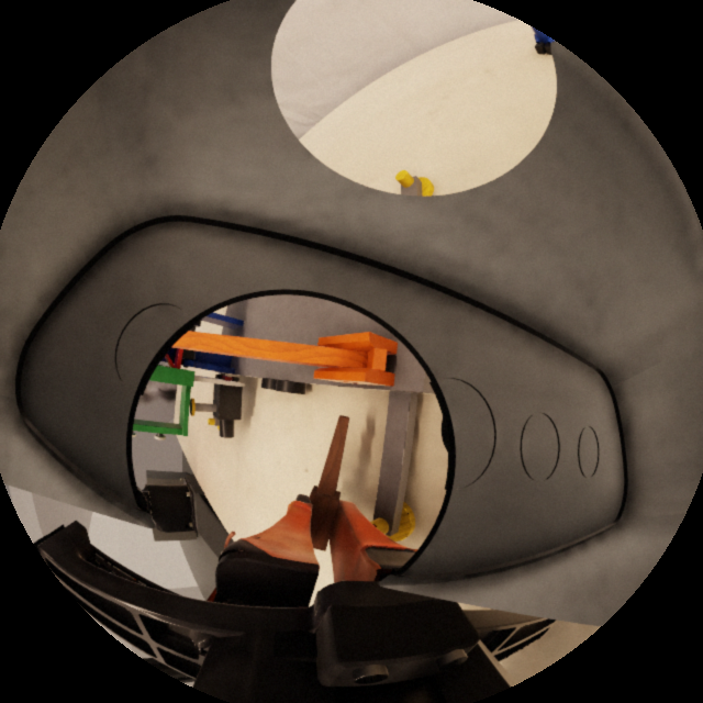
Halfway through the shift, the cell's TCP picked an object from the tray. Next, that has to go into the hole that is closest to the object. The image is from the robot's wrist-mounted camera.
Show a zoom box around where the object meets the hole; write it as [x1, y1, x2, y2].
[250, 340, 400, 490]
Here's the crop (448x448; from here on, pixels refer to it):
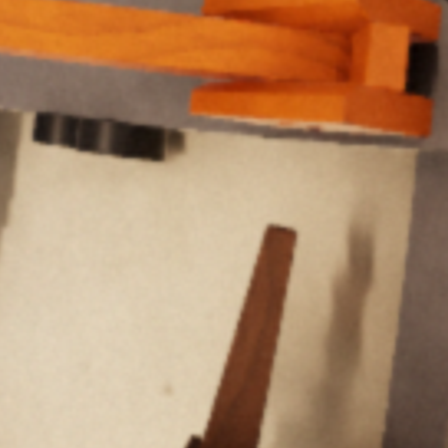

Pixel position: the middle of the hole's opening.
[291, 123]

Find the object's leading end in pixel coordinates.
[282, 227]

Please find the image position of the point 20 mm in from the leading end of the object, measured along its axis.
[253, 347]

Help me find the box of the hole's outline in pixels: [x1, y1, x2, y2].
[262, 120, 322, 126]

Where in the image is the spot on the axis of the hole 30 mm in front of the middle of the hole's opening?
[274, 316]

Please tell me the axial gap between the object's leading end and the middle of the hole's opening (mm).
16.3

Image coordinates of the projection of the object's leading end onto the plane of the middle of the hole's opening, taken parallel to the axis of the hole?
[292, 124]

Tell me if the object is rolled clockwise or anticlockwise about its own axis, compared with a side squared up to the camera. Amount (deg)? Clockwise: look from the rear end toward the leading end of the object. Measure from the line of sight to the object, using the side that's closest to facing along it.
Unclear from this view: probably between 28 deg clockwise and 14 deg anticlockwise. A closer look or another angle would help.

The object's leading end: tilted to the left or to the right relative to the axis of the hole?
right

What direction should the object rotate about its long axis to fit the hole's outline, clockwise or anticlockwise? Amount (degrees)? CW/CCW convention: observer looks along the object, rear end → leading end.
Can't tell exactly from this view: somewhere between 39 deg clockwise and 3 deg anticlockwise. I'd look again from closer, or from another side.

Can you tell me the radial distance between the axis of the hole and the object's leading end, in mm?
2.2
